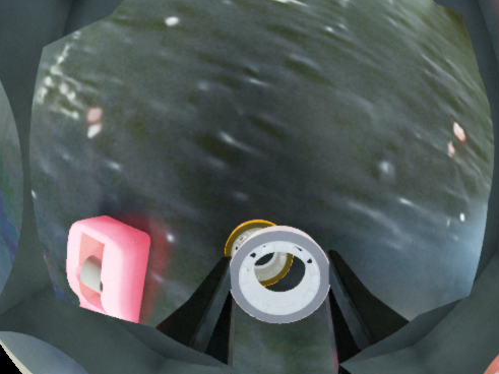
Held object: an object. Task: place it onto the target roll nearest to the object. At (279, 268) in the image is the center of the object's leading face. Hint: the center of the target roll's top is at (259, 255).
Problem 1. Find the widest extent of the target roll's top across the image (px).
69 px
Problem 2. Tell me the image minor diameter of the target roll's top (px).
65 px
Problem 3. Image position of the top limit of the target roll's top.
(259, 221)
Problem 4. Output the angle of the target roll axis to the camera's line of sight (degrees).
14 degrees
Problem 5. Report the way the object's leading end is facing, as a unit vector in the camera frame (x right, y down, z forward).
[0.03, 0.18, 0.98]
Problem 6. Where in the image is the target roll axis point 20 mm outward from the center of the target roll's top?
(261, 263)
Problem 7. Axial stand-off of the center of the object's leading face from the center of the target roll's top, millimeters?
Unclear when looking along the axis: about 17 to 32 mm. A side view would settle it.
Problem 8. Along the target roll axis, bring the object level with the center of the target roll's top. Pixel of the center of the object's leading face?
(273, 255)
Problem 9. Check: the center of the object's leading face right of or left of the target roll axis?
Right
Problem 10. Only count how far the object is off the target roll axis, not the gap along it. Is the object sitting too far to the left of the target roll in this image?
No
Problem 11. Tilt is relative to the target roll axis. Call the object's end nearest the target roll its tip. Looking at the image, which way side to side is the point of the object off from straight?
Right
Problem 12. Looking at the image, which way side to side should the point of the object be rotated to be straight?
Left
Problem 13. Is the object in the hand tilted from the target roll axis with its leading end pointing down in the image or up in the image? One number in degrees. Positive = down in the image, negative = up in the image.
1
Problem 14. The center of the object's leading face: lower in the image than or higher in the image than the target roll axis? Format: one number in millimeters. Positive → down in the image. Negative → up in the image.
0
